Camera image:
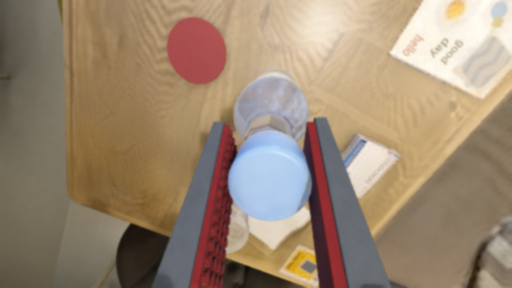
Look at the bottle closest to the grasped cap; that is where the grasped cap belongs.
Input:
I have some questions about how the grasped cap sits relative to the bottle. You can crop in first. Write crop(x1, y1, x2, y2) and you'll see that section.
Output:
crop(200, 110, 320, 230)
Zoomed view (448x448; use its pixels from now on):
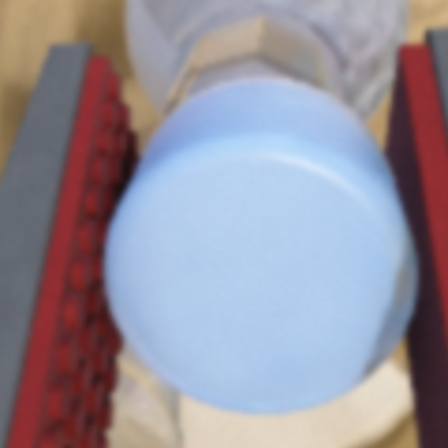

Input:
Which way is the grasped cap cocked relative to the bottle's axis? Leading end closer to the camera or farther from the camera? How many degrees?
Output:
Farther, 6°

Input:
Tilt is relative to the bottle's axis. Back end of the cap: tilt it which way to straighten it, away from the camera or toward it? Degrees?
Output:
Away from the camera, 6°

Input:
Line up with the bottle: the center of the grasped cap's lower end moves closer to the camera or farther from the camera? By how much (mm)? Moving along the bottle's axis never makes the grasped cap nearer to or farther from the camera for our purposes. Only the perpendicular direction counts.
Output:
Closer, 1.9 mm

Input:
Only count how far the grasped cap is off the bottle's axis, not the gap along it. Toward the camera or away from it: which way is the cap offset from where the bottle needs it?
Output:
Away

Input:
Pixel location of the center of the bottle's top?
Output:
(249, 140)

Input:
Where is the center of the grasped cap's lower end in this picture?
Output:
(263, 199)

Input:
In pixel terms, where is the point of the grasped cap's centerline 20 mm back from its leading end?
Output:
(257, 277)

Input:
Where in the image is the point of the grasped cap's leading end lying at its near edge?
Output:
(276, 76)

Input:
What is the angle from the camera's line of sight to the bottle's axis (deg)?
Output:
24°

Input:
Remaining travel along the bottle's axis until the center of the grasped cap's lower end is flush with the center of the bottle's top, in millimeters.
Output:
13.3 mm

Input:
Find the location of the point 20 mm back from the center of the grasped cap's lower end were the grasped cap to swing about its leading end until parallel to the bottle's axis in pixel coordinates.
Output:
(255, 295)

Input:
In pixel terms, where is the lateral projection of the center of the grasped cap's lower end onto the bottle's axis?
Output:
(243, 183)

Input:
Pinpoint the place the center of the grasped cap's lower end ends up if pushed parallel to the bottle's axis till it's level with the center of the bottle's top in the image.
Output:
(266, 154)
